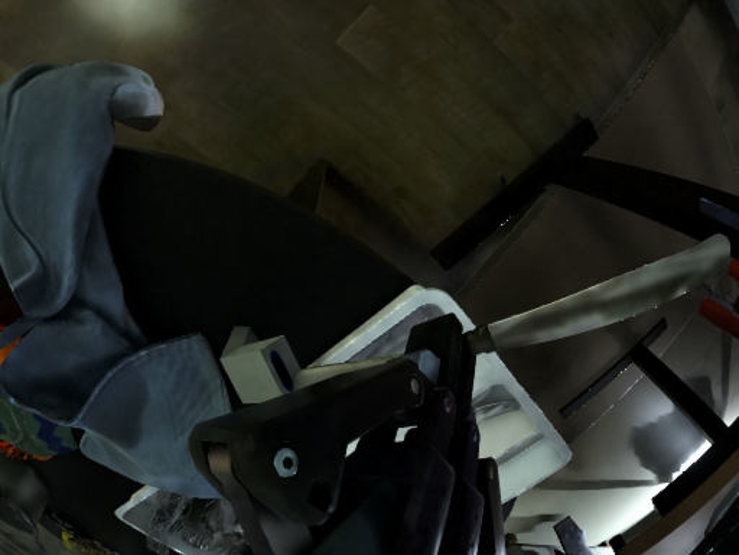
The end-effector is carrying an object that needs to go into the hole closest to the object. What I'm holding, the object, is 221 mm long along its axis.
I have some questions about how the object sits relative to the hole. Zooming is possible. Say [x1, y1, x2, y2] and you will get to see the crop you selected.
[210, 320, 360, 470]
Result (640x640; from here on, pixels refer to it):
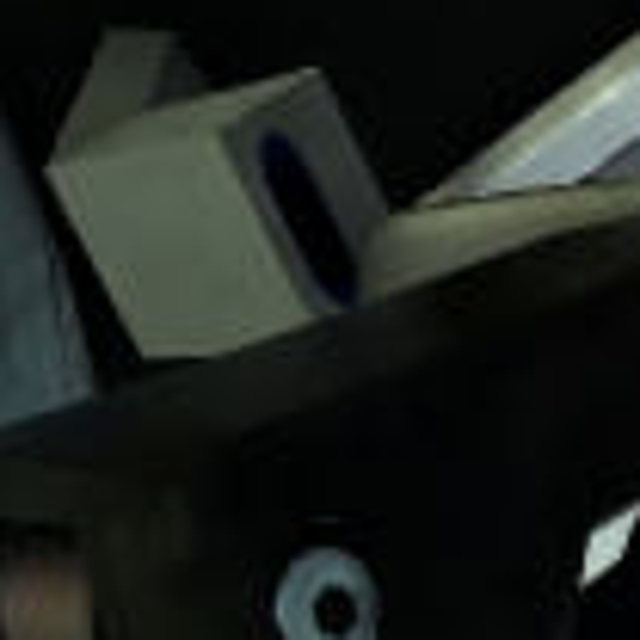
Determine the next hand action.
Swing the object's rear end 4° toward the bottom of the picture, pivoting on its leading end. Move the object 11 mm toward the top of the picture and 6 mm toward the viewer. Then slide it straight in.
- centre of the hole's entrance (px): [310, 221]
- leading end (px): [375, 292]
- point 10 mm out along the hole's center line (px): [354, 214]
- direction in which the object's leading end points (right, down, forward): [-0.77, 0.34, 0.54]
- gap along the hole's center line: 5 mm
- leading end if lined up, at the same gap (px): [333, 217]
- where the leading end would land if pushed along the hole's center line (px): [352, 294]
